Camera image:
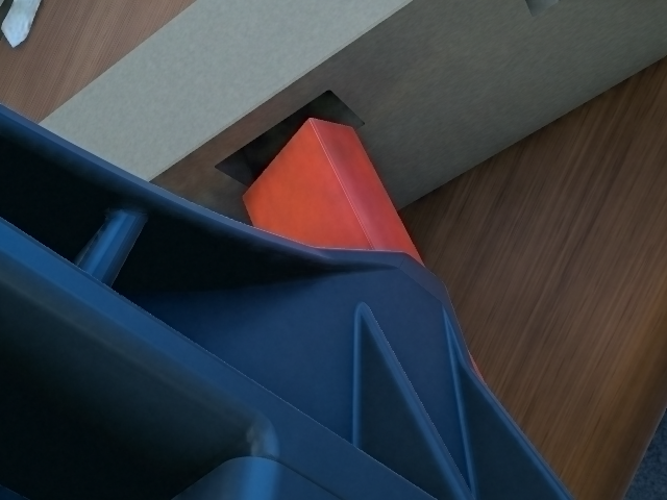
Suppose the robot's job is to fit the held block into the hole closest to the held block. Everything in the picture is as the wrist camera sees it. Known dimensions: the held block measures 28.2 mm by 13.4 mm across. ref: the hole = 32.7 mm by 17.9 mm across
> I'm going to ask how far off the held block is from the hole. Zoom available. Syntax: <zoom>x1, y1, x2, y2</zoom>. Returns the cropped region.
<zoom>100, 20, 420, 340</zoom>
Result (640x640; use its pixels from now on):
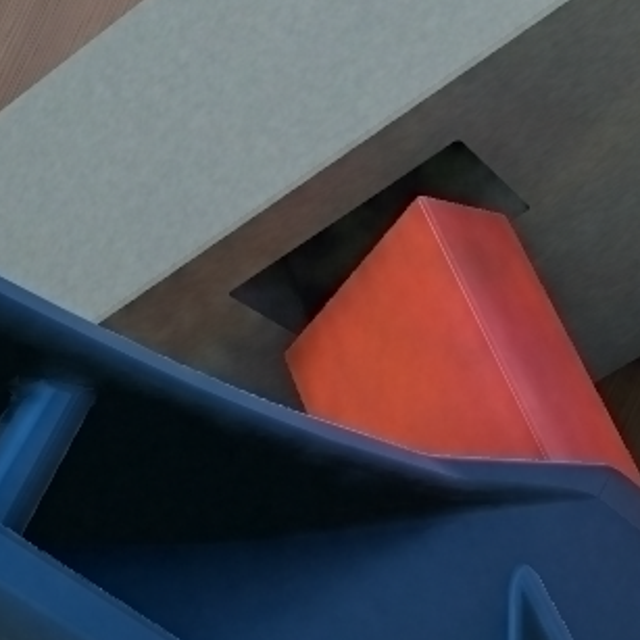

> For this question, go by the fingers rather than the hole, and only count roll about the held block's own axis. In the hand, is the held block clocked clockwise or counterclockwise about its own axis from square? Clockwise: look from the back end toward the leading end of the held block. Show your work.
Across its leading end, its midline runs from [325, 359] to [463, 202]
Square in the fingers, that would run from [315, 357] to [474, 205]
So it's rolled about 7° counterclockwise
So: Counterclockwise

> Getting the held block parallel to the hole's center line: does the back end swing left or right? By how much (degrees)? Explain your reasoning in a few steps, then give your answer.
Leading end at [391, 284]
20 mm back along its center line: [456, 426]
If it were straight, that would be at [444, 429]
The difference has a component of 12.0 px right
At about 9.2 px/mm, that's 12.0 / 9.2 = 1.3 mm
Its back end leans asin(1.3 / 20) = 4° that way, so its leading end points left
So: 4° left

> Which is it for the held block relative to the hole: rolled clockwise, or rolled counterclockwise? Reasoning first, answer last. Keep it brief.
Across its leading end, its midline runs from [325, 359] to [463, 202]
Matched to the hole, that would run from [297, 351] to [490, 215]
So it's rolled about 20° counterclockwise
So: Counterclockwise

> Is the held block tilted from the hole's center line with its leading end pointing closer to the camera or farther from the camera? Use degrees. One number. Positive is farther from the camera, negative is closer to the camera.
-1
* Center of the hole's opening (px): [381, 250]
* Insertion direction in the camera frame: [-0.31, -0.84, 0.44]
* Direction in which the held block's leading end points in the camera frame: [-0.38, -0.83, 0.42]
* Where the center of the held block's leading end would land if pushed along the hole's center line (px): [378, 250]
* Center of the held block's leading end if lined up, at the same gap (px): [394, 285]
